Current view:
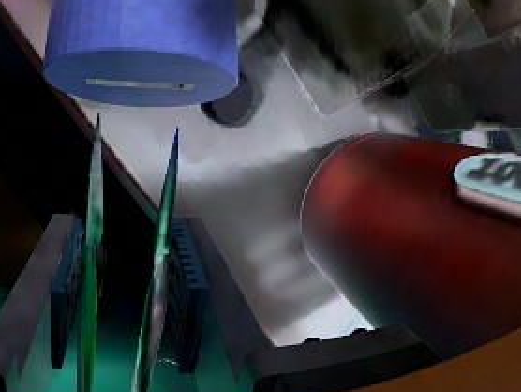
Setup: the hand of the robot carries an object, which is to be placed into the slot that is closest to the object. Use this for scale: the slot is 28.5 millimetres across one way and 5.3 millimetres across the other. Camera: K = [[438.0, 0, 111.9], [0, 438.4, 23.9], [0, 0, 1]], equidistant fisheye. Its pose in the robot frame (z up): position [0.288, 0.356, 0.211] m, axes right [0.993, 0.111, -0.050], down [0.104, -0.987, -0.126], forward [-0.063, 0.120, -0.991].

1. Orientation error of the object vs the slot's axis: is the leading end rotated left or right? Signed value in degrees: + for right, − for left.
1
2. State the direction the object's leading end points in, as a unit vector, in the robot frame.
[-0.03, 0.96, -0.28]
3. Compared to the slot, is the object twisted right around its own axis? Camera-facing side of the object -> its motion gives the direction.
Yes
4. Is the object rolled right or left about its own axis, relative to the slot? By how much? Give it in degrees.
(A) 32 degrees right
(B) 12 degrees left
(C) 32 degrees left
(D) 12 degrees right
D
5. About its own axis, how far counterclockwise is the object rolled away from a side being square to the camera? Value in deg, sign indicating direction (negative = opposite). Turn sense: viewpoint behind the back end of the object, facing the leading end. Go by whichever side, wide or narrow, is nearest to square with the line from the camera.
-12
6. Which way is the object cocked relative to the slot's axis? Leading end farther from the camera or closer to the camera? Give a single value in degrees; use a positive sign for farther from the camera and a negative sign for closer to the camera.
-1
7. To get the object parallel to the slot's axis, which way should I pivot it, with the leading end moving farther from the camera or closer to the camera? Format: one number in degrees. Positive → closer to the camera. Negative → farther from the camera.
-1
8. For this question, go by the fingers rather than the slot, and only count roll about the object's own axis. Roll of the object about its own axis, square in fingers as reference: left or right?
Right
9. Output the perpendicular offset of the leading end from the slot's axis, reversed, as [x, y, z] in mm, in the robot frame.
[-0.1, -2.3, -7.5]
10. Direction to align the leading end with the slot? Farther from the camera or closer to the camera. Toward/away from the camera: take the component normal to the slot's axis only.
Farther
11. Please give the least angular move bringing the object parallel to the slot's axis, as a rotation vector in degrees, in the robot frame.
[-1, 0, 1]
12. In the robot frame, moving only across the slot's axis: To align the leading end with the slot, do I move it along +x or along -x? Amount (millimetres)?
0 mm
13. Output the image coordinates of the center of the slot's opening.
(139, 84)
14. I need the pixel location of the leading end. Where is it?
(139, 117)
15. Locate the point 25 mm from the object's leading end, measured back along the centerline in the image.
(132, 200)
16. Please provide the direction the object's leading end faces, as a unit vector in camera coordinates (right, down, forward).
[0.09, -0.91, 0.40]
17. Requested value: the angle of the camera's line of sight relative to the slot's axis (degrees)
74
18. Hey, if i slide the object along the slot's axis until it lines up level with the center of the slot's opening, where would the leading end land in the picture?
(141, 77)
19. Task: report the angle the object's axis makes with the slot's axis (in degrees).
1
